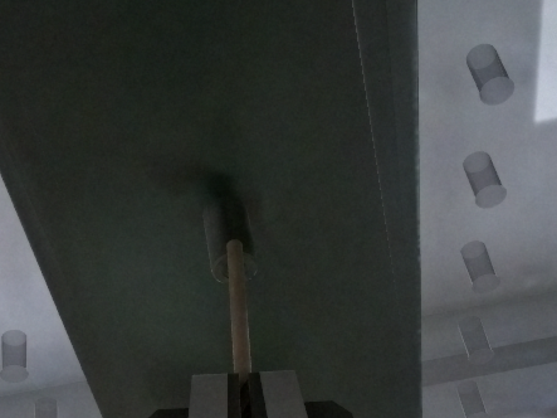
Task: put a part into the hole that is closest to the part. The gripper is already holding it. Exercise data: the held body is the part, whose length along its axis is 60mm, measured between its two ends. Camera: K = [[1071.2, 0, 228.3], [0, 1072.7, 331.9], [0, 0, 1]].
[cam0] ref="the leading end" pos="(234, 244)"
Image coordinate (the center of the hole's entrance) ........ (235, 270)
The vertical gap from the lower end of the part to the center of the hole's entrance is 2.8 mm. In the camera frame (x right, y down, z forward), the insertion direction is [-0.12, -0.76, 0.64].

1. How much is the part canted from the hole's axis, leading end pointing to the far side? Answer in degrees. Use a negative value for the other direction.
4
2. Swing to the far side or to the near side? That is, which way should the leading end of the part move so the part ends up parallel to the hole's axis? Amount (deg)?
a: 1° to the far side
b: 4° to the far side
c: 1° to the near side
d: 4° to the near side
d
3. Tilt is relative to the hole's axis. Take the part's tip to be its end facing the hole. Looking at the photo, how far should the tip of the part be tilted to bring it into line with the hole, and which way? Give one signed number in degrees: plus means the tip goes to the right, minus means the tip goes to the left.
-4°
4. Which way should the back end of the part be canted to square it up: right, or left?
It should be canted right.
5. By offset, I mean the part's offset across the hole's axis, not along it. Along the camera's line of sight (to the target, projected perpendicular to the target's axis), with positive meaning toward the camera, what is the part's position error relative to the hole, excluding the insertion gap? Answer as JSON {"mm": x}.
{"mm": 9}
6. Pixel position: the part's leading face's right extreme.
(242, 243)
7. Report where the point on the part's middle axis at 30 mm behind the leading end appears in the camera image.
(243, 386)
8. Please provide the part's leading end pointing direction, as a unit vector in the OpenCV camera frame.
[-0.04, -0.73, 0.68]
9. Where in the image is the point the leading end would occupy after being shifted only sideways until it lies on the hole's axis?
(237, 282)
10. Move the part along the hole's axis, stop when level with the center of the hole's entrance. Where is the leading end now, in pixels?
(232, 232)
